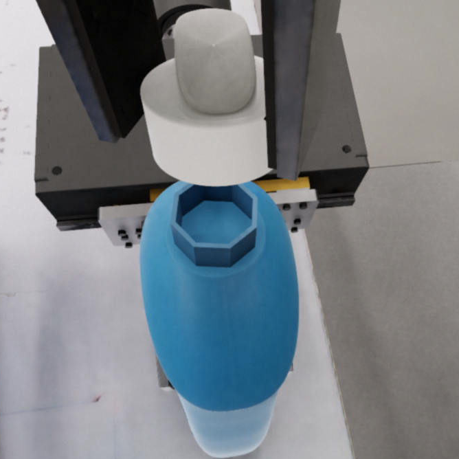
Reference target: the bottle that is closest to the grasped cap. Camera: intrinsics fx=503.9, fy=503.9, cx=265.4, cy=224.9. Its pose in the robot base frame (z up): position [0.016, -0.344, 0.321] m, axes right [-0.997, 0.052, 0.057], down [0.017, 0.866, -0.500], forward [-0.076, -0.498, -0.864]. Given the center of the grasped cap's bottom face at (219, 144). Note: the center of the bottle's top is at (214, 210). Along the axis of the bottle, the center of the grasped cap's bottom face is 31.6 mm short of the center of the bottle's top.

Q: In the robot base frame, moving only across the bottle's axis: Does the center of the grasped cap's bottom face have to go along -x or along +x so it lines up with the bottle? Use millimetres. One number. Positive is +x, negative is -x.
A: 2.1

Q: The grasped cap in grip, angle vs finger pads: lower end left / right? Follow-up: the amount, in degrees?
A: 0°

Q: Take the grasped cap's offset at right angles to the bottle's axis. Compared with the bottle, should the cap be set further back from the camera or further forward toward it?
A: Further back

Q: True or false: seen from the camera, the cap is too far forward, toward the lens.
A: True

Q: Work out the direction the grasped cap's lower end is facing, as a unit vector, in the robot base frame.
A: [-0.03, 0.28, -0.96]

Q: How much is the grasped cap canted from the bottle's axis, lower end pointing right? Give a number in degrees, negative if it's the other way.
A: 1

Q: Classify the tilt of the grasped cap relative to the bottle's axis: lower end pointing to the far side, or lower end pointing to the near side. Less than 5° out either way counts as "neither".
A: Near side

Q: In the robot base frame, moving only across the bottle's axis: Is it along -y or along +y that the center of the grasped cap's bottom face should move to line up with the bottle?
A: -y

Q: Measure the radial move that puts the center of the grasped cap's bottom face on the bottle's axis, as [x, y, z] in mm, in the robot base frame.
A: [2.1, -1.3, 0.0]

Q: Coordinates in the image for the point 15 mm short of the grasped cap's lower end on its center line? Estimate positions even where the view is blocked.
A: (216, 86)

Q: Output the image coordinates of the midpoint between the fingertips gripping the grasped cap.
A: (214, 119)

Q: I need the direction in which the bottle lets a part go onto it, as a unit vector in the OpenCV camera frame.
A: [-0.06, 0.50, 0.86]

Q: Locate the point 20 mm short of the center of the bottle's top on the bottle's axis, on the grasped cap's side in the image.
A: (212, 169)

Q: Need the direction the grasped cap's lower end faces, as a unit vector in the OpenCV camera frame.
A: [-0.01, 0.73, 0.69]

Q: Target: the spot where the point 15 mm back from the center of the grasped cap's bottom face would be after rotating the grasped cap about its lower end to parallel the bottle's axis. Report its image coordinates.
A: (218, 99)

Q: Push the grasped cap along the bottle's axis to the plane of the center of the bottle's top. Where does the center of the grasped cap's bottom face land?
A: (222, 213)
